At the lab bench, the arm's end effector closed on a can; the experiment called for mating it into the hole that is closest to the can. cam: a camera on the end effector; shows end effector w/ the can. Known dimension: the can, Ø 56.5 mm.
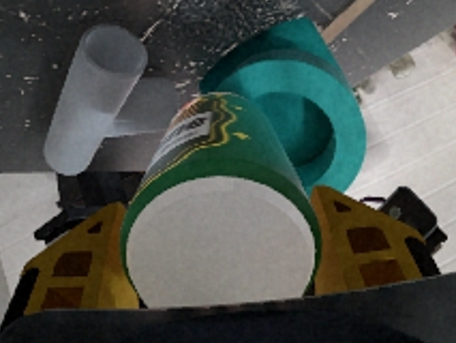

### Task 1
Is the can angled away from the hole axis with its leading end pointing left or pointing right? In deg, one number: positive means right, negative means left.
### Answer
-10

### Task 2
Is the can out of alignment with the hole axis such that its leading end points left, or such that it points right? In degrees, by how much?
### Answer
left, 10 degrees

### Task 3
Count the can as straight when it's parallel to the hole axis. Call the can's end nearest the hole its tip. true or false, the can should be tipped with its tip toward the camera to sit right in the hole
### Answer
true

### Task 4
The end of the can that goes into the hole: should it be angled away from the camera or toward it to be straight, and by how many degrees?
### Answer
Toward the camera, 10°

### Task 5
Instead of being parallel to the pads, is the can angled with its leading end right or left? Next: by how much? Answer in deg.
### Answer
right, 1 degree
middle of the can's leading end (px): [220, 139]
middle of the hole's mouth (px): [281, 144]
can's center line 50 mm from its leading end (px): [220, 172]
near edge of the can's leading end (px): [236, 94]
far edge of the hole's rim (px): [262, 187]
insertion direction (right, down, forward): [0.22, -0.45, 0.87]
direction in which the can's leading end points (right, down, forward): [-0.01, -0.36, 0.93]

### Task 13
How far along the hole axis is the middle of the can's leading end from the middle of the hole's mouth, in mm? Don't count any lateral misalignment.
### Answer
Hard to tell from this far: probably 0 to 13 mm. A closer look would settle it.
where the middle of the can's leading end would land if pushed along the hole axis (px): [223, 134]
